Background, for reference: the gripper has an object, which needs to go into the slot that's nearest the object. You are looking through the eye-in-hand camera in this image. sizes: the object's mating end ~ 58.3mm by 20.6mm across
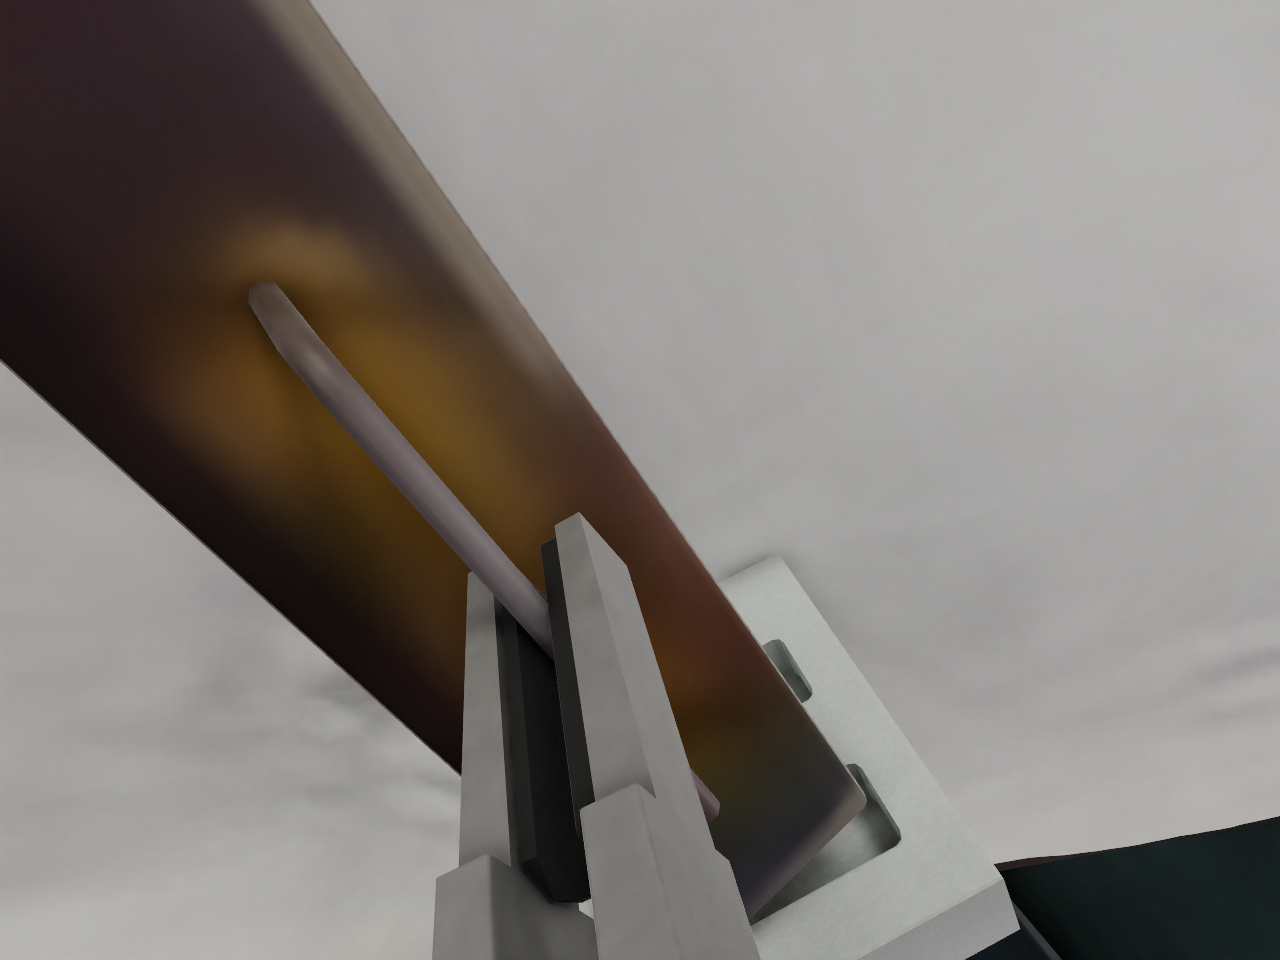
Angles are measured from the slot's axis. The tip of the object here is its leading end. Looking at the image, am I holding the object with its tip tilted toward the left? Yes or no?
No

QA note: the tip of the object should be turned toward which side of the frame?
Left

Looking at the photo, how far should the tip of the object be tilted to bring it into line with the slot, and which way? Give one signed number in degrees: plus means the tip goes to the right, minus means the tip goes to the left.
-7°

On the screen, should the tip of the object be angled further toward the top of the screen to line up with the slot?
Yes

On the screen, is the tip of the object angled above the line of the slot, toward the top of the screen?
No

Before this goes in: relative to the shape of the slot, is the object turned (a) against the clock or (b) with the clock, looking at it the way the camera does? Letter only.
a

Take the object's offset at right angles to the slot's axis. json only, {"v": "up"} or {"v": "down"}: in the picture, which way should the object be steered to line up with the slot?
{"v": "up"}

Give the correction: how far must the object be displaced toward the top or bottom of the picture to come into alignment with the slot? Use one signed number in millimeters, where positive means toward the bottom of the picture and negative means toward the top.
-6.3 mm

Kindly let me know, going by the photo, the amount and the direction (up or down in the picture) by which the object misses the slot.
Down, 6.3 mm
